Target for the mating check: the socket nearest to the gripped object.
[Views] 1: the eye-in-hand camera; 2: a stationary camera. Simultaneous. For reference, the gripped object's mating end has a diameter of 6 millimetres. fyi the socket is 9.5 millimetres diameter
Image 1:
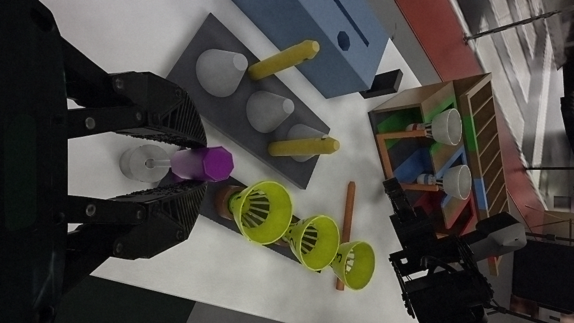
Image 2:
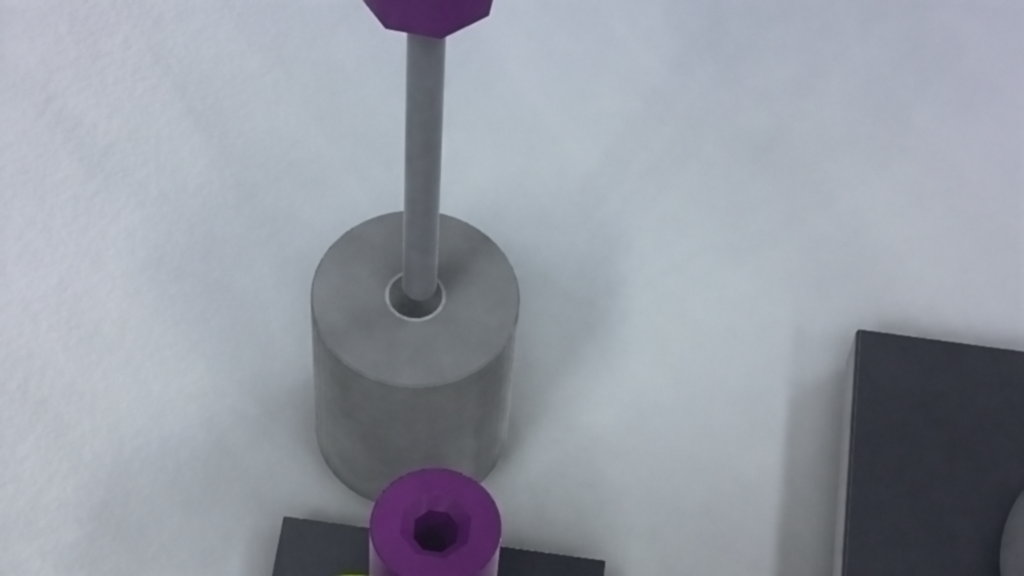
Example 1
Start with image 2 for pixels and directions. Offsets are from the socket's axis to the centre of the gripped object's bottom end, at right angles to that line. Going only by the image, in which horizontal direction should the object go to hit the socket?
Leftward
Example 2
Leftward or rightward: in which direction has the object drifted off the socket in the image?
Rightward
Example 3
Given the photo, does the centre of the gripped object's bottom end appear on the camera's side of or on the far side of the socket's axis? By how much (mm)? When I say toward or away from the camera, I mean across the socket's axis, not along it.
Camera's side, 1 mm
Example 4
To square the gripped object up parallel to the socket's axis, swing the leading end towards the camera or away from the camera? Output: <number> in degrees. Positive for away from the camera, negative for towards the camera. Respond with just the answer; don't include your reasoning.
+1
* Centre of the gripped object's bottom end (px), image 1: (153, 163)
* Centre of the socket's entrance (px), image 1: (150, 163)
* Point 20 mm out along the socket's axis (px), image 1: (156, 163)
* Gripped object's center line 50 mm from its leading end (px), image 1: (170, 163)
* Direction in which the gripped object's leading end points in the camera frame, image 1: [-0.63, 0.00, 0.78]
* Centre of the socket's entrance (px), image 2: (415, 295)
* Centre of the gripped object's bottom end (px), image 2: (419, 289)
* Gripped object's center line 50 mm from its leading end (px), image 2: (424, 118)
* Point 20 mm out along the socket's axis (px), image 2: (417, 232)
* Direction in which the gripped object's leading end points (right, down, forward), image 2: [-0.05, 0.54, 0.84]
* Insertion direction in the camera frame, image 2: [-0.05, 0.53, 0.84]
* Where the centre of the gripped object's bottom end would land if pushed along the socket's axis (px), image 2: (418, 302)
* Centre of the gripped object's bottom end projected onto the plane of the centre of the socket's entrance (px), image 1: (152, 163)
